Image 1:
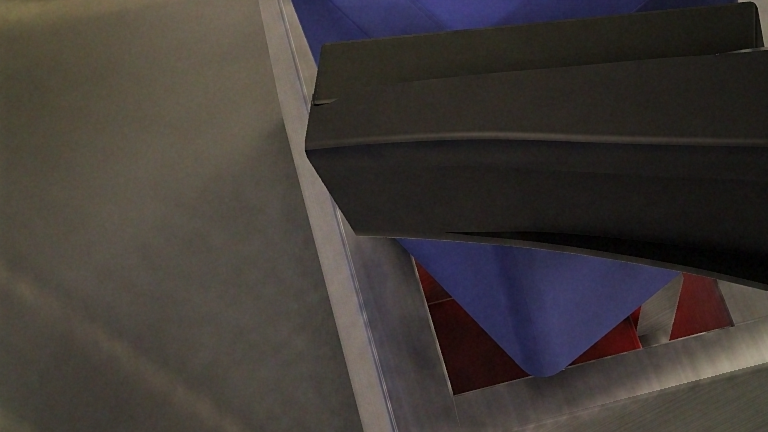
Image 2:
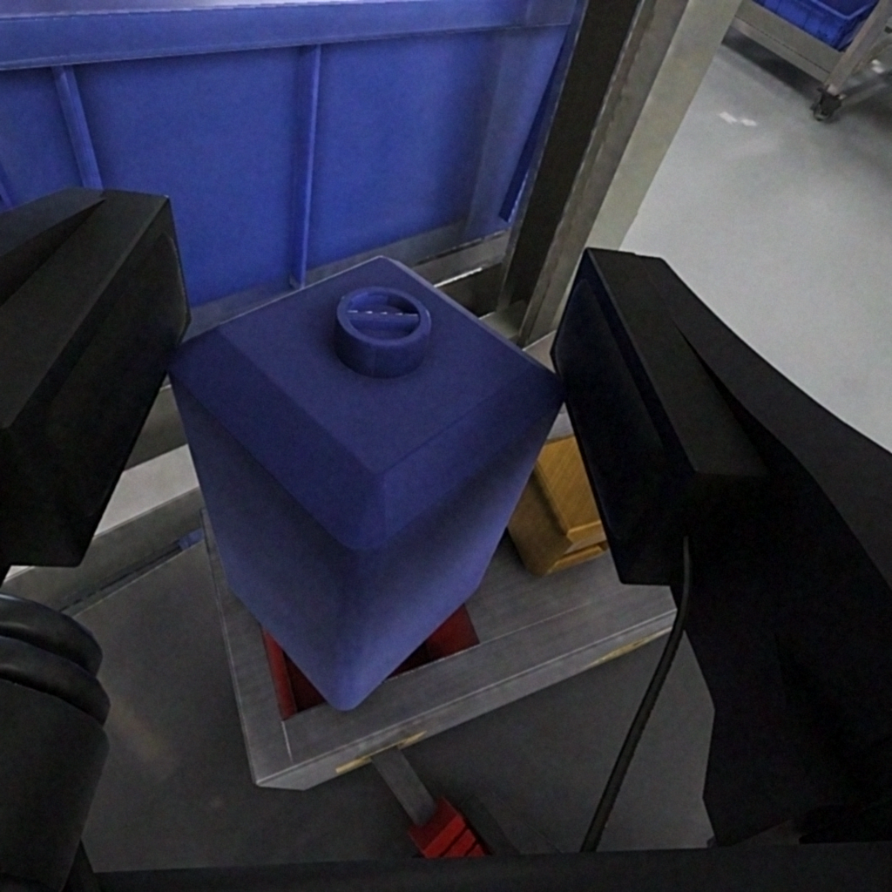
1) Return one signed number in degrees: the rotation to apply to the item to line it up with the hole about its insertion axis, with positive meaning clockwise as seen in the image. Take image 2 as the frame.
24

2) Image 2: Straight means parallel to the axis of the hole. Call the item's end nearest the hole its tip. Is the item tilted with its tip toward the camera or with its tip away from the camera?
It's tilted 8° with its tip toward the camera.

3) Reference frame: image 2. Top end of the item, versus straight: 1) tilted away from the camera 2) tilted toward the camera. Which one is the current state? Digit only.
1
